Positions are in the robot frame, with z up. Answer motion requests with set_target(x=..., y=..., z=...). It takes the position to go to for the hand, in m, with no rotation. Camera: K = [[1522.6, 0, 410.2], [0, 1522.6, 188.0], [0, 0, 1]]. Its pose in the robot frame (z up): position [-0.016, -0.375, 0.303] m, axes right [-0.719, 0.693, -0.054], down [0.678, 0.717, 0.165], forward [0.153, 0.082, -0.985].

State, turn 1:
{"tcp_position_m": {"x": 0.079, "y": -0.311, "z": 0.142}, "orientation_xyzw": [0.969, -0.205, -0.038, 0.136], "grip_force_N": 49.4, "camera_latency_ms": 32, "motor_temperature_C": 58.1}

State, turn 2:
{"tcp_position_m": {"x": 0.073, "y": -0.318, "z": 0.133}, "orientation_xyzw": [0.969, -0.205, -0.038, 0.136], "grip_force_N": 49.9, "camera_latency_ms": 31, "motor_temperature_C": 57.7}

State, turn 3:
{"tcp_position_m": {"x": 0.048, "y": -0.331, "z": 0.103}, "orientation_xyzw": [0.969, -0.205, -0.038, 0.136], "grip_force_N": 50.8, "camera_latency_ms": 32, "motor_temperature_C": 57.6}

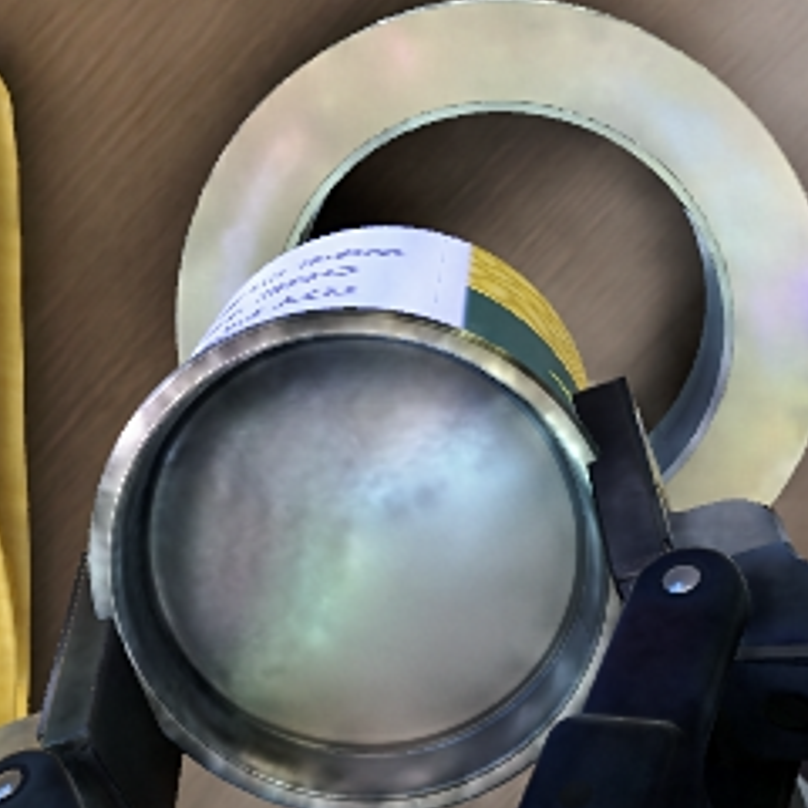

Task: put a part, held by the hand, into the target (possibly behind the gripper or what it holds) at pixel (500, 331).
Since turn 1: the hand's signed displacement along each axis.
{"x": -0.031, "y": -0.020, "z": -0.039}

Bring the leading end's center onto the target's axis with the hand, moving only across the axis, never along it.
set_target(x=0.029, y=-0.325, z=0.103)

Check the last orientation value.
[0.969, -0.205, -0.038, 0.136]
